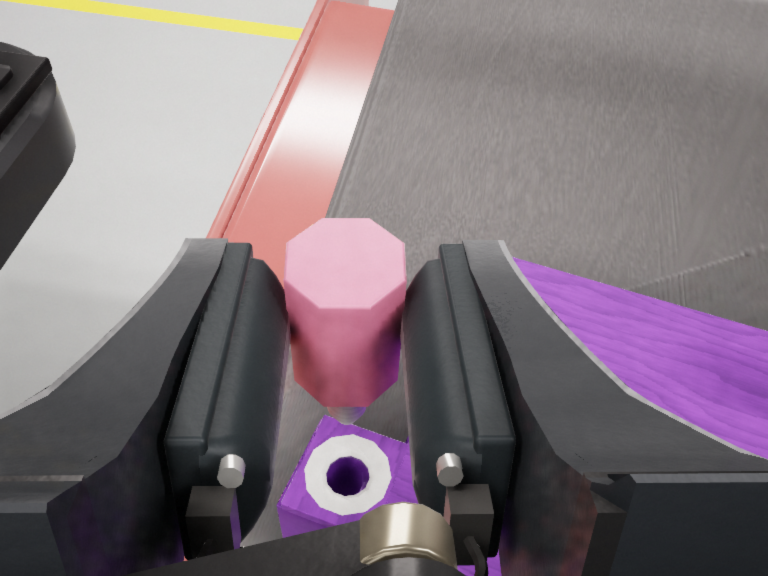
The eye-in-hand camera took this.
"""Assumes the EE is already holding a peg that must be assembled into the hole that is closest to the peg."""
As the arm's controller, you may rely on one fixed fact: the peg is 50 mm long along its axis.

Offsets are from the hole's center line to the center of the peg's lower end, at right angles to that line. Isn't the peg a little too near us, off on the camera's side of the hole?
No
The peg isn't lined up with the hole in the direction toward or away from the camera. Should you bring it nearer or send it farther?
Nearer
